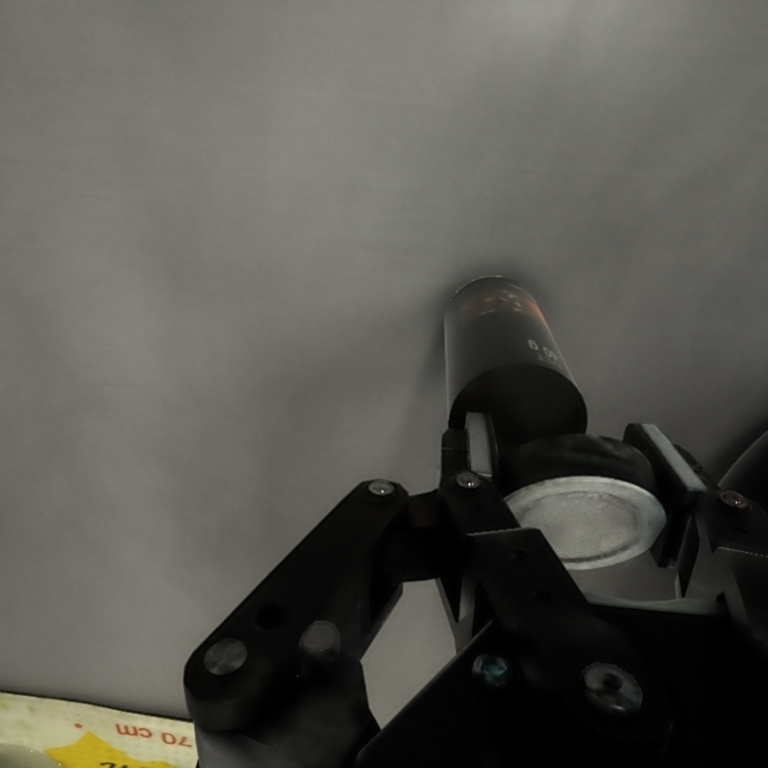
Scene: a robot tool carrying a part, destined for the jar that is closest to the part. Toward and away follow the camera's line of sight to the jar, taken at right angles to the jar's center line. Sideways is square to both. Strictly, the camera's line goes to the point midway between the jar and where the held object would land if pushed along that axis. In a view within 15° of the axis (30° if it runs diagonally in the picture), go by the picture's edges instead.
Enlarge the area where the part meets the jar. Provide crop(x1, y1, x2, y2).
crop(410, 340, 740, 670)
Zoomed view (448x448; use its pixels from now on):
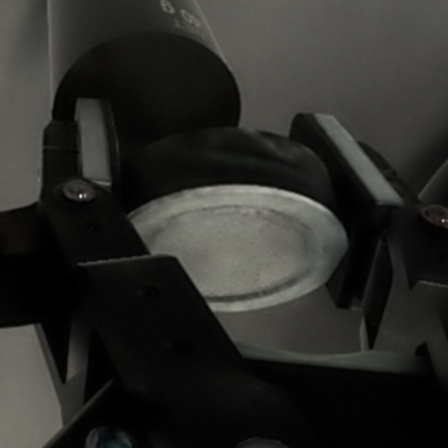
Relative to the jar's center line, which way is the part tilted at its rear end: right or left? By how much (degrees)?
7° left
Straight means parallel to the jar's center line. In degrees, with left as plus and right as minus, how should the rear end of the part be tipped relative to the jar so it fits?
-7°
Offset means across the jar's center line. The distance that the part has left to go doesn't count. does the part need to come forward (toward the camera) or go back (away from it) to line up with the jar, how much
forward, 5 mm
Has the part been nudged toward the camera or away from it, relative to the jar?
Away from it
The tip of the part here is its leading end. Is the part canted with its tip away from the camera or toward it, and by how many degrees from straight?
Tip toward the camera, 18°
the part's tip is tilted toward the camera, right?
yes
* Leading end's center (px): (213, 196)
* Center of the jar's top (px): (145, 115)
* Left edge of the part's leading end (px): (106, 211)
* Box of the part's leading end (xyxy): [103, 127, 329, 253]
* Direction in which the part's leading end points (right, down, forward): [0.08, -0.71, 0.70]
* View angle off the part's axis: 56°
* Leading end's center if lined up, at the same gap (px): (162, 186)
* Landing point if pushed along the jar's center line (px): (188, 124)
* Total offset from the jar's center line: 10 mm
